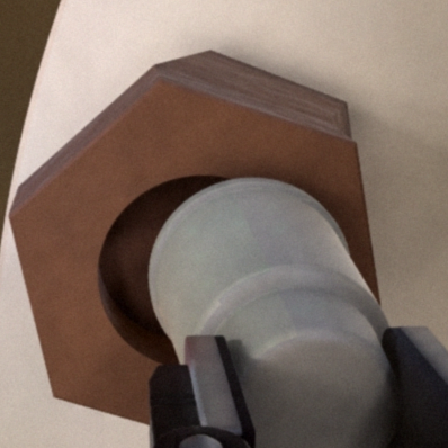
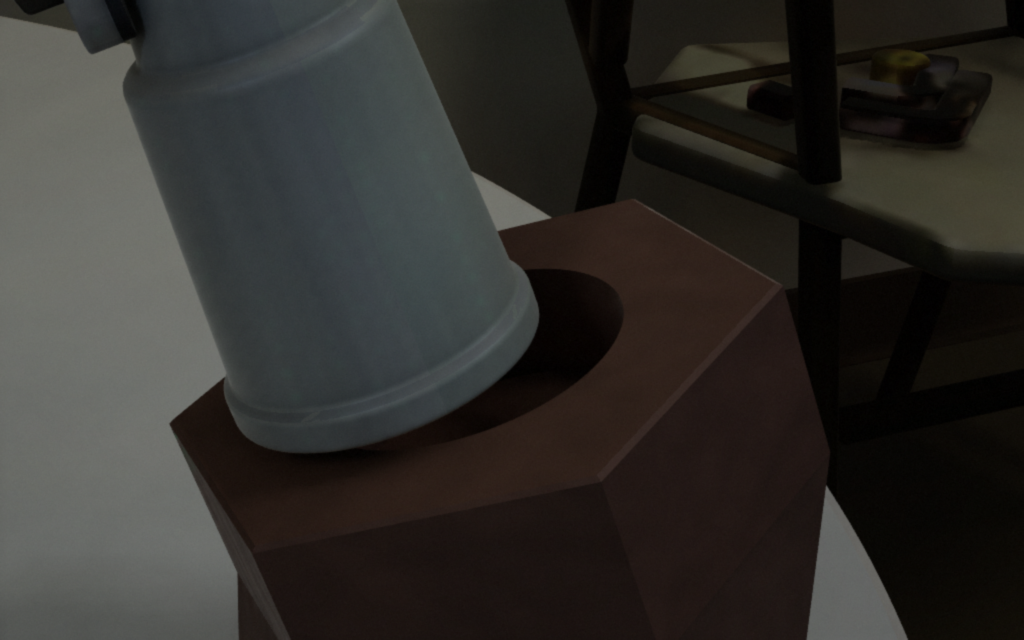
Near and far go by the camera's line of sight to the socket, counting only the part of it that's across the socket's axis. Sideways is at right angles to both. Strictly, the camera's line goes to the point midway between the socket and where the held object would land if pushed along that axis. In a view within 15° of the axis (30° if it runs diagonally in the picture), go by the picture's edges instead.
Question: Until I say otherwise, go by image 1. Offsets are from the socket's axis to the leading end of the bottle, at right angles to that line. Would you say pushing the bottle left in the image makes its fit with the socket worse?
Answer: No
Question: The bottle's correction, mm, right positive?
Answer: -10 mm
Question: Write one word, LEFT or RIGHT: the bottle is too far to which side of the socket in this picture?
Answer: RIGHT
